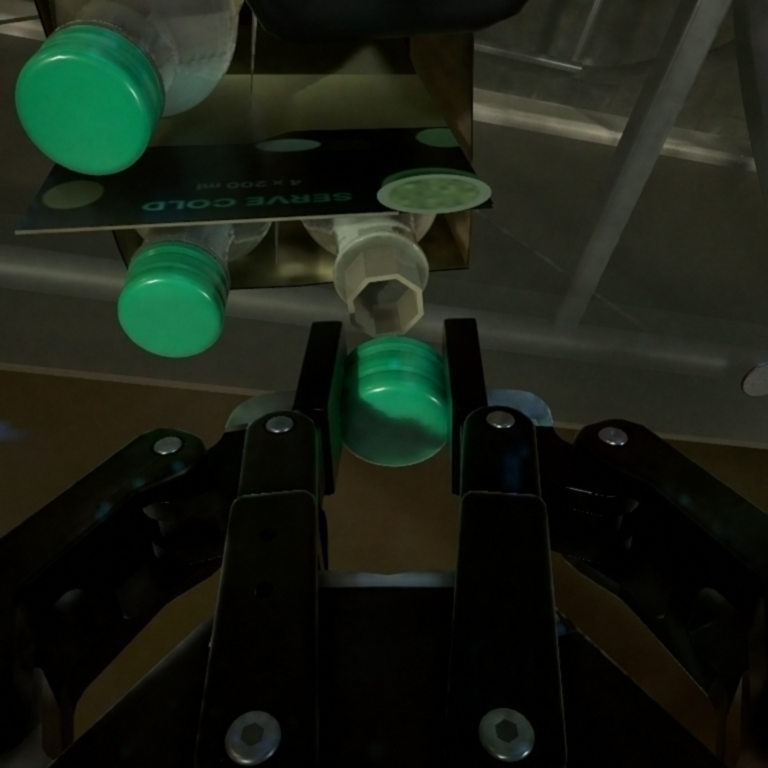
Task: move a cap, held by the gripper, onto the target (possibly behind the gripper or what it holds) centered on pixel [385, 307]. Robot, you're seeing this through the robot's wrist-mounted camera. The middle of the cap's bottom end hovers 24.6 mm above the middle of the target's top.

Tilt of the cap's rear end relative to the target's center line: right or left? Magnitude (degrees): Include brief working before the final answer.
Leading end at (394, 379)
10 mm back along its center line: (393, 408)
If it were straight, that would be at (398, 408)
The difference has a component of 4.5 px left
At about 4.54 px/mm, that's 4.5 / 4.54 = 1.0 mm
Its rear end leans asin(1.0 / 10) = 6° that way, so its leading end points right
Answer: 6° left
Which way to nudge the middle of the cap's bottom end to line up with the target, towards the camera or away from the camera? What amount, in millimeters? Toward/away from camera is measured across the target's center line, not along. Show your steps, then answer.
Leading end at (394, 379), target at (385, 307)
Gap along the axis ≈ 24.6 mm
Pushed straight on, it lands at (384, 316)
Its miss has a component of 9.2 px away from the camera
Scale that way ≈ 3.18 px/mm
Offset = 9.2 / 3.18 = 2.9 mm
Answer: 2.9 mm towards
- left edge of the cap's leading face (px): (339, 383)
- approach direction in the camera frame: [-0.09, -0.66, 0.75]
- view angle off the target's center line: 35°
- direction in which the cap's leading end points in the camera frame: [0.01, -0.66, 0.75]
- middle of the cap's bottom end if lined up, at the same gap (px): (395, 369)
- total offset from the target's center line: 3.0 mm
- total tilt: 6°
